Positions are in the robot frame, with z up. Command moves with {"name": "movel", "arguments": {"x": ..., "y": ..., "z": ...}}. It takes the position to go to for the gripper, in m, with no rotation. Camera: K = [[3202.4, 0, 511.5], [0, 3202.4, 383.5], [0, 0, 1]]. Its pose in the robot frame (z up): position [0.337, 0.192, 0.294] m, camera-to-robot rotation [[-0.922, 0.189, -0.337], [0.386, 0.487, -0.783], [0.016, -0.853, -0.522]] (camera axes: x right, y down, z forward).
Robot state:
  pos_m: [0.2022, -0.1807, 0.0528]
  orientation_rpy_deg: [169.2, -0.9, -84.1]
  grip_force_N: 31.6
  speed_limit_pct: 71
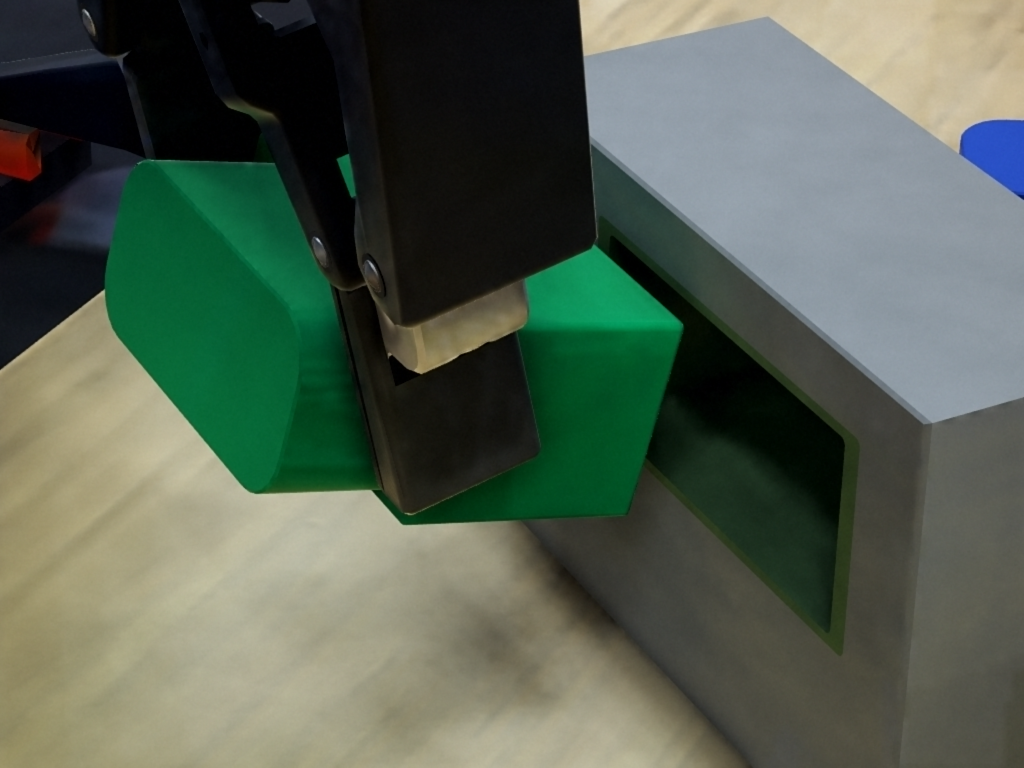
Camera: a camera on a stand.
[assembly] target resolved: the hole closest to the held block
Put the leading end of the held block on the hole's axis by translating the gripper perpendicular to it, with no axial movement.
{"name": "movel", "arguments": {"x": 0.1992, "y": -0.1471, "z": 0.0505}}
